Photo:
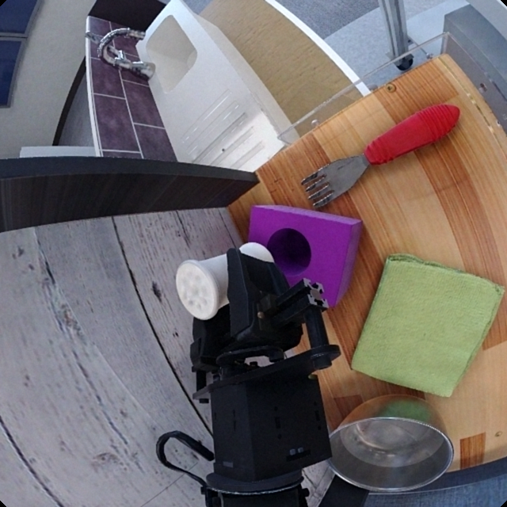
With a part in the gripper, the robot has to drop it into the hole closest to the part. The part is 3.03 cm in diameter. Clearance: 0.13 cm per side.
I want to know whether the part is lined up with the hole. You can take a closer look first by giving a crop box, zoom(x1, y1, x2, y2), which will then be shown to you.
zoom(190, 150, 360, 320)
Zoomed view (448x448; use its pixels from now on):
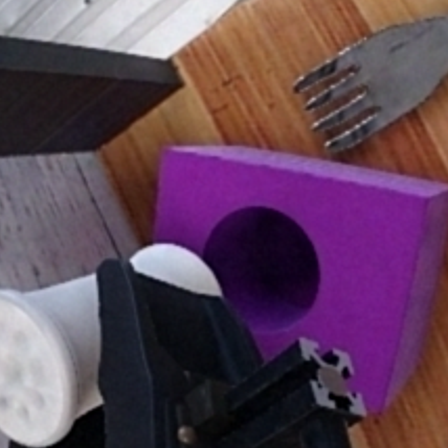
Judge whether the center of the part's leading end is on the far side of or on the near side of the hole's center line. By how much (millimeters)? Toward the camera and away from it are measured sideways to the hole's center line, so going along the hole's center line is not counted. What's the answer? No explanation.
14 mm to the far side
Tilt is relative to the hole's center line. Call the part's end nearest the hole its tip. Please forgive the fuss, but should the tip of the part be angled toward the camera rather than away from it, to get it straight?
No
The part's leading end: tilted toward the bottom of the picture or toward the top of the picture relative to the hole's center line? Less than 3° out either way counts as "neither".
neither
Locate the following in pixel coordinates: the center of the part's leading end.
(173, 305)
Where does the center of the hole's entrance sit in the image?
(258, 271)
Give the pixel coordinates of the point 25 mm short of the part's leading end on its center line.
(103, 334)
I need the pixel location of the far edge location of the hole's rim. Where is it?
(207, 291)
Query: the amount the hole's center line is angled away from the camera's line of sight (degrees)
28
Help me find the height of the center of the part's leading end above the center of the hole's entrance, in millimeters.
20
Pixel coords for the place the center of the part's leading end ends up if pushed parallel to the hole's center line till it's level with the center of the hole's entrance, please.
(214, 289)
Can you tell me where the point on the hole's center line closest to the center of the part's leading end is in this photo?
(220, 286)
